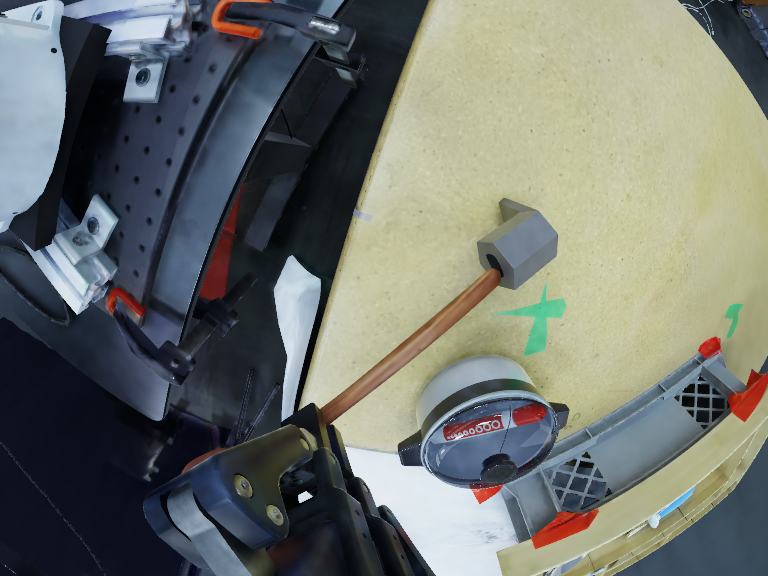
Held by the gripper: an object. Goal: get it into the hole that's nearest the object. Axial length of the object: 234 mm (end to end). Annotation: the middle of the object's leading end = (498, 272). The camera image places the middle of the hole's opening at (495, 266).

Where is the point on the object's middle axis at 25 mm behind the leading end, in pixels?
(471, 296)

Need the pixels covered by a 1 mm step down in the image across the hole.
1.6

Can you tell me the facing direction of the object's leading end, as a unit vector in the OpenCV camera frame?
[0.77, -0.58, 0.27]

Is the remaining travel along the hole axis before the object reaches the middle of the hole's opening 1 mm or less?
yes

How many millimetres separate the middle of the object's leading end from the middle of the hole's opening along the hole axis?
0.6 mm

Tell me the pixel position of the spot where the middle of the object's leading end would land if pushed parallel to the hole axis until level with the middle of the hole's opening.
(499, 271)

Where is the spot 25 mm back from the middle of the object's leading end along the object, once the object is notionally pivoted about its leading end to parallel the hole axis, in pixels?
(468, 295)

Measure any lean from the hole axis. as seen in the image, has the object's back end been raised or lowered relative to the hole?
it's been lowered.

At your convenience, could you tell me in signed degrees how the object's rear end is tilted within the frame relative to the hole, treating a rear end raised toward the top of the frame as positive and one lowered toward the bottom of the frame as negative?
-4°

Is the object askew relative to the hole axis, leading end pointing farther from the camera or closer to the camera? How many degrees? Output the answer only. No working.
7 deg farther

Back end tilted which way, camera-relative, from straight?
Toward the camera.
